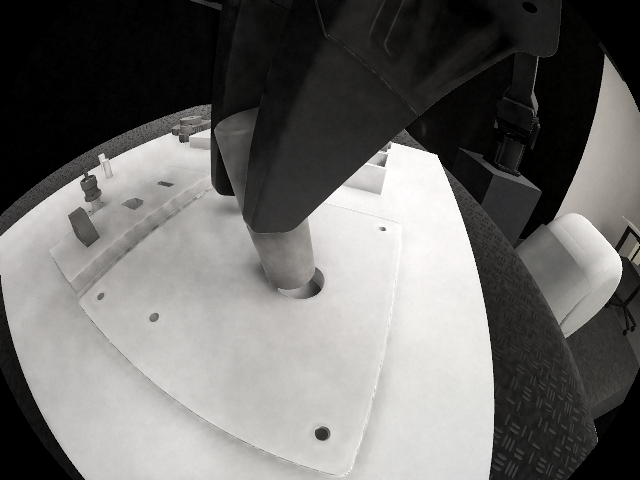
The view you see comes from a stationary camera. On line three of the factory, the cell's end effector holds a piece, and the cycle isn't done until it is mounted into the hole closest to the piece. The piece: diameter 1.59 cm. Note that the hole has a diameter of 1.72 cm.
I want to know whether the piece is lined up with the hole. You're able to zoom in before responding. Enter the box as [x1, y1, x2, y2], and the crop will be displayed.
[210, 200, 350, 340]
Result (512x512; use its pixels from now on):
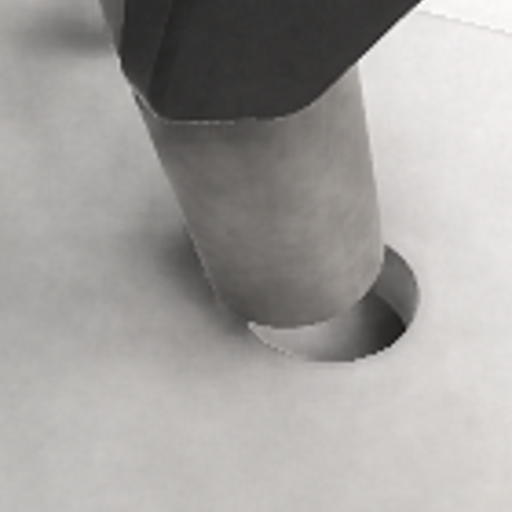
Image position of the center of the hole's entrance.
(328, 289)
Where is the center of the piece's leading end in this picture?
(295, 254)
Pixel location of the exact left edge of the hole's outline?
(238, 286)
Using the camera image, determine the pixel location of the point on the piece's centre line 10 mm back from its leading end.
(275, 181)
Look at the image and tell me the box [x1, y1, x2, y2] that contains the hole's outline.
[238, 227, 417, 361]
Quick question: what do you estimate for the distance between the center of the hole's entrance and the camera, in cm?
8.4 cm
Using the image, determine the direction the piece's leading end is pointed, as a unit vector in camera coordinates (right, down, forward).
[0.07, 0.68, 0.73]
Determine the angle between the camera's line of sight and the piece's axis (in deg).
37
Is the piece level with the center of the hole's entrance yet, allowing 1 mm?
No
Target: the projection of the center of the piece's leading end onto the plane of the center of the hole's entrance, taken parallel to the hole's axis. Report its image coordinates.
(295, 303)
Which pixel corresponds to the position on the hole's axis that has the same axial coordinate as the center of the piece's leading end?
(330, 240)
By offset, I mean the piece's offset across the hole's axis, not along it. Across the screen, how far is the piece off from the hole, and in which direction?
3 mm to the left
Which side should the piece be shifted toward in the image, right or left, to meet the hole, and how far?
Right, 3 mm
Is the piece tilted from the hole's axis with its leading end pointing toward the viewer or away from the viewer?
Away
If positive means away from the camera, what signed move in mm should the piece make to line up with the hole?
+2 mm
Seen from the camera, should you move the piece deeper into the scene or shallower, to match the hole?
Deeper
